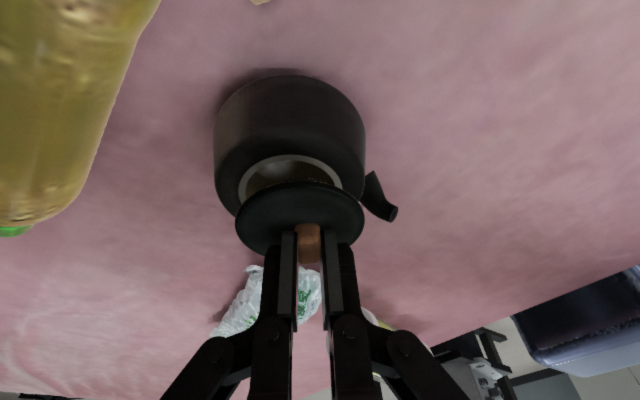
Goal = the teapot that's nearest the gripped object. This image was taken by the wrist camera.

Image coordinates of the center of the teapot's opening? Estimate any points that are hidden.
(291, 195)
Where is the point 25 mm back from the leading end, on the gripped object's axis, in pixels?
(301, 251)
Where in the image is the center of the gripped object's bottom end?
(300, 207)
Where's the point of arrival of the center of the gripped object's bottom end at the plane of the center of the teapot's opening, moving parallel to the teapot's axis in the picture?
(299, 179)
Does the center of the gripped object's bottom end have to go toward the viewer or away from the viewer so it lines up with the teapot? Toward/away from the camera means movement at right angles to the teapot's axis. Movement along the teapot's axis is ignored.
Away
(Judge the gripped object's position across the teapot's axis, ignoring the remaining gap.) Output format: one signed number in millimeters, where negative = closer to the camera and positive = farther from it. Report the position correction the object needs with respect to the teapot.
12.0
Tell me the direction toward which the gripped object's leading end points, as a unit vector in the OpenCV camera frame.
[-0.07, -0.76, 0.65]
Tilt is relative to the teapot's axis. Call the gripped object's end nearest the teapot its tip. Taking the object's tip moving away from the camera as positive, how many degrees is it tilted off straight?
-3°
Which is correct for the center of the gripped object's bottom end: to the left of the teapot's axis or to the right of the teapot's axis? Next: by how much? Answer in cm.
Right, 0.46 cm
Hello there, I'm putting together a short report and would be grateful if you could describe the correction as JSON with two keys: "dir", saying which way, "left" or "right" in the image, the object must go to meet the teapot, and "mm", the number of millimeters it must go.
{"dir": "left", "mm": 4.6}
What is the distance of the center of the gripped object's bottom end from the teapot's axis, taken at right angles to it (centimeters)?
1.29 cm
